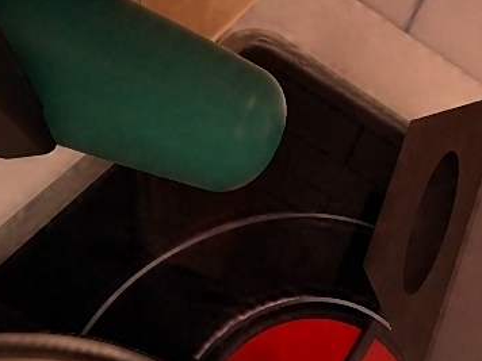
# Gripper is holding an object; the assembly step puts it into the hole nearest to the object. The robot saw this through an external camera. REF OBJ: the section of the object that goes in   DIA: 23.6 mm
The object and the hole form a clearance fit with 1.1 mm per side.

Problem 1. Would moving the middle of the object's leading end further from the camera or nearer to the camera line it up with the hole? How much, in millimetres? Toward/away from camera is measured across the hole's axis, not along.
nearer, 8.4 mm
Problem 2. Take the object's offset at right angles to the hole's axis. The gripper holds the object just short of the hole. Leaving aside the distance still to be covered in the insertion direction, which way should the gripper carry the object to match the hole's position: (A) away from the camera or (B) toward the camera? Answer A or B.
B
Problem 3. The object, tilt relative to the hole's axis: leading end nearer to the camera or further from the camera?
further
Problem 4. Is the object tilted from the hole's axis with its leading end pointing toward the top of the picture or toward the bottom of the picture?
down
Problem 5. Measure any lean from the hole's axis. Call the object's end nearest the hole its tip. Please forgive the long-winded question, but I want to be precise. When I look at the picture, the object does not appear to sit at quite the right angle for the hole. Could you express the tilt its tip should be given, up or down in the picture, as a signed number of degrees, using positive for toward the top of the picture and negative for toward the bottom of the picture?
+4°
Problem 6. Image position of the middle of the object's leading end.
[278, 145]
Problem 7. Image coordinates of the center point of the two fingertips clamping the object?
[77, 81]
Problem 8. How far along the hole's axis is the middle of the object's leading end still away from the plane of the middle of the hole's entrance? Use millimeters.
28.3 mm
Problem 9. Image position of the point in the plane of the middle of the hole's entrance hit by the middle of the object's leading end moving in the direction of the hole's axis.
[427, 193]
